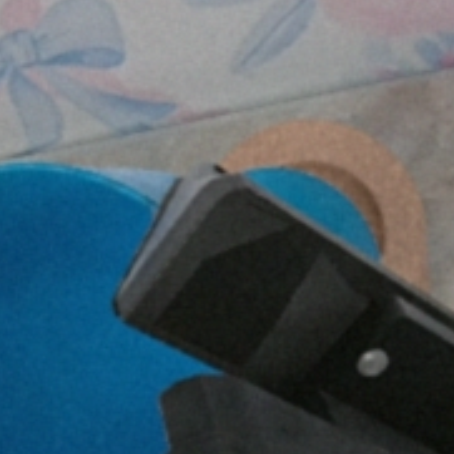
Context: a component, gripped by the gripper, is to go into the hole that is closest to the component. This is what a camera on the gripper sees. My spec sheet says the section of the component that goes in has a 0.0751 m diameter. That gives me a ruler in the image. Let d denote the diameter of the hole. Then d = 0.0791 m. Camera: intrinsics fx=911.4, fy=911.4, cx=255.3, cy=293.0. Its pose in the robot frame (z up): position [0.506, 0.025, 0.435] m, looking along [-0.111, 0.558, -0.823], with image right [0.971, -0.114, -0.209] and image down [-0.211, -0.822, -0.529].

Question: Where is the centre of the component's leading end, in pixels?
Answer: (273, 277)
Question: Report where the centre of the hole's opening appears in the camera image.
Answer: (308, 237)
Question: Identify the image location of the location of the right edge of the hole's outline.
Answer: (385, 237)
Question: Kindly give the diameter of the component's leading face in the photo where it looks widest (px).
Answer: 218 px
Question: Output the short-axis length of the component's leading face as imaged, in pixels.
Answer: 208 px
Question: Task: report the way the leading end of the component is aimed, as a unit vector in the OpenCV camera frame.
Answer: [0.27, -0.14, 0.95]
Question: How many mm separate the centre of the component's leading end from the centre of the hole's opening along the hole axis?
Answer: Can't tell exactly from nearly end-on: roughly 130 to 179 mm. A look from the side would settle it.
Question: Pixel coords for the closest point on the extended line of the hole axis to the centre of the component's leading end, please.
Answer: (256, 249)
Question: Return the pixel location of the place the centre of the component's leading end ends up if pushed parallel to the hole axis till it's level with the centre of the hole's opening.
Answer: (319, 255)
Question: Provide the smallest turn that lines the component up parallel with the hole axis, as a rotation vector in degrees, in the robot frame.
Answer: [-2, 5, 4]
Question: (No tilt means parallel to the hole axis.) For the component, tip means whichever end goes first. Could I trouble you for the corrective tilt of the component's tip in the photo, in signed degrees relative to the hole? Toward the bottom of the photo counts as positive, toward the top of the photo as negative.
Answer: +3°
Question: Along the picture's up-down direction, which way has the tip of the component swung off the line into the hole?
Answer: Upward
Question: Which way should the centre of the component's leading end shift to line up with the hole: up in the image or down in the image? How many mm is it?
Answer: Up, 9.6 mm
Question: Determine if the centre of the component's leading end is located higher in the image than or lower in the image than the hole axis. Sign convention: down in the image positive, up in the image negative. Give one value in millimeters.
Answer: +9.6
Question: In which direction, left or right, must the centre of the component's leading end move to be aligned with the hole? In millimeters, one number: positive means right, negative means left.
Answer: -6.0
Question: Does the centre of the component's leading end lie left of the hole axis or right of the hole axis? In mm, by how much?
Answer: Right, 6.0 mm
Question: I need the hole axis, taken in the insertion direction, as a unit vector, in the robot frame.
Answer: [0.07, 0.60, -0.80]
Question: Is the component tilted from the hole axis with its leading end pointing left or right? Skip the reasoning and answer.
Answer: Right
